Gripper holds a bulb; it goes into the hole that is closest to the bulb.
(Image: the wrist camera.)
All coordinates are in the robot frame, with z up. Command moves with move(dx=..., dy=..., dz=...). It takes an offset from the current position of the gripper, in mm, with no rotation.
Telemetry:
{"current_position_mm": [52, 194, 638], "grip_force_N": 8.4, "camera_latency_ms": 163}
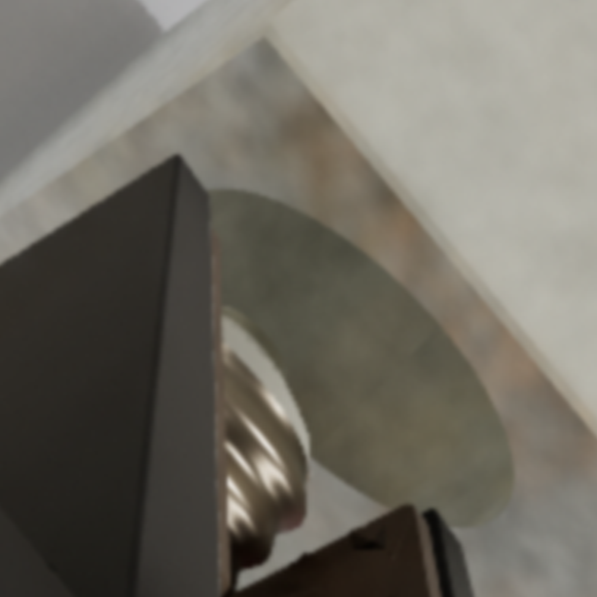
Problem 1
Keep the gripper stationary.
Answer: move(dx=0, dy=0, dz=0)
